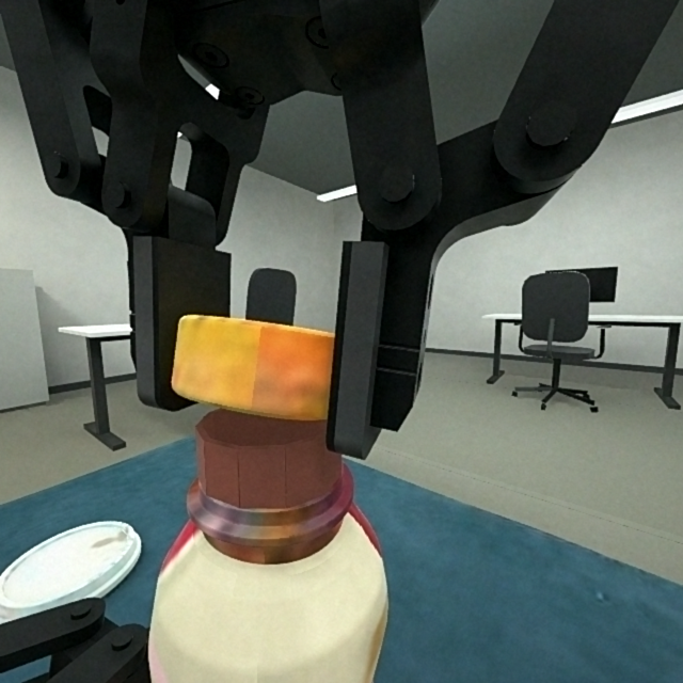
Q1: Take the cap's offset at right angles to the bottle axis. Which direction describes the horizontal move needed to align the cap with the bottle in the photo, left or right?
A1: Right

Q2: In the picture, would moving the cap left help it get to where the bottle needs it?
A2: No

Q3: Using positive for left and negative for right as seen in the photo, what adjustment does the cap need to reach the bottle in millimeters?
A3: -0.7 mm

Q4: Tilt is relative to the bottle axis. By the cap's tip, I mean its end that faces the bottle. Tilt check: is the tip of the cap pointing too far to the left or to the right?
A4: left

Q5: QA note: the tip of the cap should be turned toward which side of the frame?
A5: Right

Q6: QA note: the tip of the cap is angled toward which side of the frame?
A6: Left

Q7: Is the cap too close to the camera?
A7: Yes.

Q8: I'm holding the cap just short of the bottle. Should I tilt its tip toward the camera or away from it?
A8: Away from the camera.

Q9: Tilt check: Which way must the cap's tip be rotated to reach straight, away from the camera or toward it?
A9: The tip must be rotated 5° away from the camera.

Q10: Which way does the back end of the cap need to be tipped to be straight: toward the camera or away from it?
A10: The back end needs to be tipped toward the camera.
